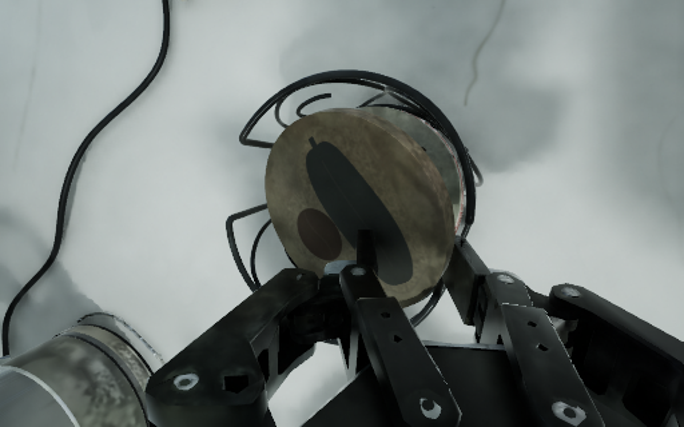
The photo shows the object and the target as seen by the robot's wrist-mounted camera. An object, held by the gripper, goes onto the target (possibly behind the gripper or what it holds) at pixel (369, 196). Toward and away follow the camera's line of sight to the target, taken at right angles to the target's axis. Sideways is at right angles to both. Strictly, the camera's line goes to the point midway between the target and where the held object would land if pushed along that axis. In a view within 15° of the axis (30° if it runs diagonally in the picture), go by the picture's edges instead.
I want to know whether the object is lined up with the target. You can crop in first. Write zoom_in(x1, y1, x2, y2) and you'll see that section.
zoom_in(110, 0, 530, 420)
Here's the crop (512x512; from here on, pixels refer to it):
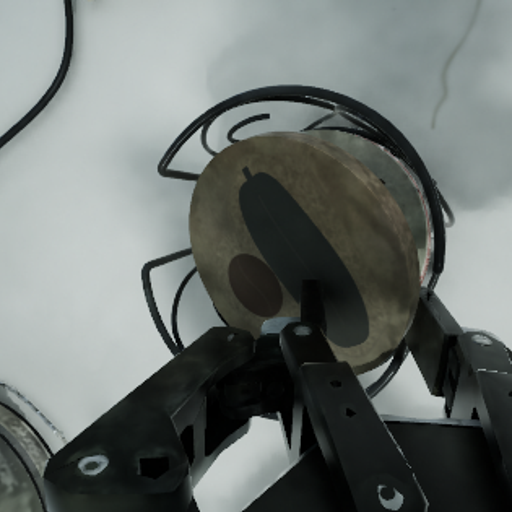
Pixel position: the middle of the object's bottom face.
[297, 259]
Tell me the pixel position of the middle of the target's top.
[315, 239]
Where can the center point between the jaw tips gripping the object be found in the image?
[362, 307]
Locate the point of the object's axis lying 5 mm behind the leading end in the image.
[290, 264]
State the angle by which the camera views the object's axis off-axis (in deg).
42.2
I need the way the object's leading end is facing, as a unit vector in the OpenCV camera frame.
[0.56, -0.40, 0.72]
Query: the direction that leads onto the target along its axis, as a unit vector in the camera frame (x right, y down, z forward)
[0.34, -0.17, 0.93]
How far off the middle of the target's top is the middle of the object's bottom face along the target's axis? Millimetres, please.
Hard to tell at this size: about 22 to 44 mm. A closer look would settle it.
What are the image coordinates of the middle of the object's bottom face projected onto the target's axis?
[291, 250]
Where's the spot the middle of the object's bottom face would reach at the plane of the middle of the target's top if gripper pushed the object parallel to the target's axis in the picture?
[320, 246]
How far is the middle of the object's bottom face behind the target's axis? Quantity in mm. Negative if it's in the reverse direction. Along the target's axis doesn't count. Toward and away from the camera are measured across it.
-0.5
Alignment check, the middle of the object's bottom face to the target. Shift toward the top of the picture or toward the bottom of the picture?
up
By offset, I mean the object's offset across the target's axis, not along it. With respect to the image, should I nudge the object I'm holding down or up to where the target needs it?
up
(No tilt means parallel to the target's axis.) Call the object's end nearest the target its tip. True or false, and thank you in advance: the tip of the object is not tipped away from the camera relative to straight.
True
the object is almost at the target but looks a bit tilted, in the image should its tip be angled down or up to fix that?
its tip should be angled down.
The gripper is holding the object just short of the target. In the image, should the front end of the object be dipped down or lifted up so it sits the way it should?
down
